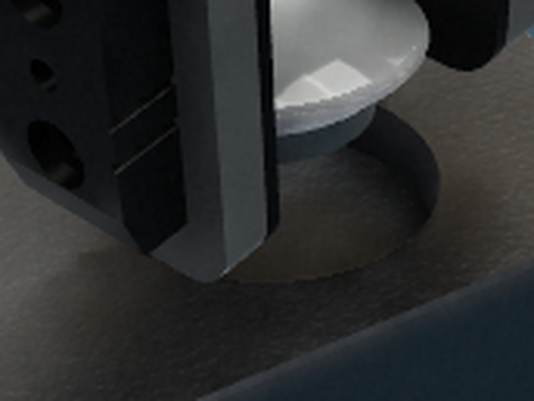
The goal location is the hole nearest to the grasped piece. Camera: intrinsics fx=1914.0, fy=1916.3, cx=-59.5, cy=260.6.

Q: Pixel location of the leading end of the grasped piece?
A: (267, 109)
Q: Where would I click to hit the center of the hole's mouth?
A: (261, 174)
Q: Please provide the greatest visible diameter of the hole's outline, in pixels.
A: 351 px
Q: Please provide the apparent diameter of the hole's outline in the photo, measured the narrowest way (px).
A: 201 px
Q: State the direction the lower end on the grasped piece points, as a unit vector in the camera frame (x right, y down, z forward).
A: [0.15, 0.82, 0.56]
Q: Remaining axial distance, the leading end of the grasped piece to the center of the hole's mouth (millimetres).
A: 9.1 mm
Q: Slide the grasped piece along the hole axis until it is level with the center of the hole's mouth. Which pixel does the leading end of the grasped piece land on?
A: (265, 190)
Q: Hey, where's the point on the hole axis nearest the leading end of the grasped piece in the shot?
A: (263, 93)
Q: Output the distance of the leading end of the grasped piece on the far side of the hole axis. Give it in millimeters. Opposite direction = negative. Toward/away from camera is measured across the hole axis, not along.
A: -2.6
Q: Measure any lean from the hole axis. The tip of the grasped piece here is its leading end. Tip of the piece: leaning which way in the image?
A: Right
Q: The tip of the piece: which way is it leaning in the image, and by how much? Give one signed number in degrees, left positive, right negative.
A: -4°
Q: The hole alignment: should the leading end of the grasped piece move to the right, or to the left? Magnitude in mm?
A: left, 0.4 mm
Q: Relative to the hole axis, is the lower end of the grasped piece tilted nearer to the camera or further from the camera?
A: nearer
